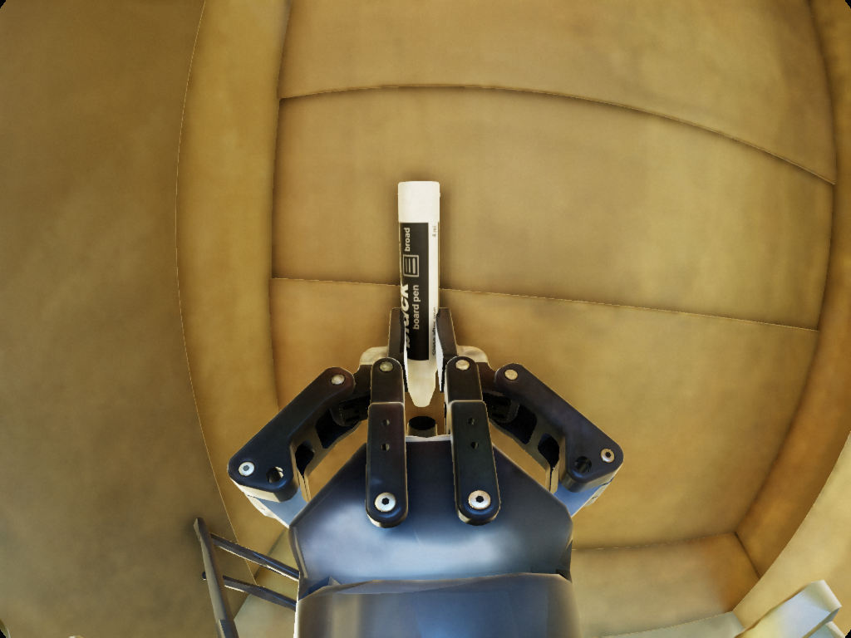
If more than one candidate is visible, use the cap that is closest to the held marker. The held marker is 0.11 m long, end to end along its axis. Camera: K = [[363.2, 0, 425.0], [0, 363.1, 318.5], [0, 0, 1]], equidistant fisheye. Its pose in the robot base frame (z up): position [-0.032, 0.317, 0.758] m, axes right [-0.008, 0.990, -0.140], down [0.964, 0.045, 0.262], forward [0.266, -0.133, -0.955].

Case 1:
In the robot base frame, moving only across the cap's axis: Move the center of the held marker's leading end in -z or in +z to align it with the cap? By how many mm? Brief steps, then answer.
Move right ≈ 0.3 mm, along [0.00, 0.99, -0.15]
Move away from the camera ≈ -2.0 mm, along [0.01, -0.15, -0.99]
z: 0.3 × -0.15 + -2.0 × -0.99 = 1.9 mm
So: +z, 1.9 mm

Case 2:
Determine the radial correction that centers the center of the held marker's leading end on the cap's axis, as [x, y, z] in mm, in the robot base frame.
[0.0, 0.6, 2.0]

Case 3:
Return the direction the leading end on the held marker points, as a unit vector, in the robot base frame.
[1.00, 0.01, -0.05]

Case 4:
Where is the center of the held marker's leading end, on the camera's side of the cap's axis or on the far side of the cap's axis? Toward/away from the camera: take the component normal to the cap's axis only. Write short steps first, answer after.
Leading end at (421, 403), cap at (422, 423)
Gap along the axis ≈ 11.4 mm
Pushed straight in, it lands at (421, 421)
Its miss has a component of 1.9 px away from the camera
Scale that way ≈ 0.96 px/mm
Offset = 1.9 / 0.96 = 2.0 mm
So: far side

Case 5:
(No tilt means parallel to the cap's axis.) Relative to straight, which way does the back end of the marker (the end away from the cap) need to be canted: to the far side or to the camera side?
Far side

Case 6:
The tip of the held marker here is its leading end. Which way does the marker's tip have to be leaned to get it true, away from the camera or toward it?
Toward

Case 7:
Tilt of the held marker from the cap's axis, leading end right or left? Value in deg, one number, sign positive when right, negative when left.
1

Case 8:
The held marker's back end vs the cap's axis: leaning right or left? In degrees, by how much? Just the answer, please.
left, 1°
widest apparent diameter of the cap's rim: 28 px
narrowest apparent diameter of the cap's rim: 14 px
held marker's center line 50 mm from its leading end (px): (420, 311)
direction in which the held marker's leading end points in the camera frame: [0.01, 0.95, 0.31]
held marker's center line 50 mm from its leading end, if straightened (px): (422, 310)
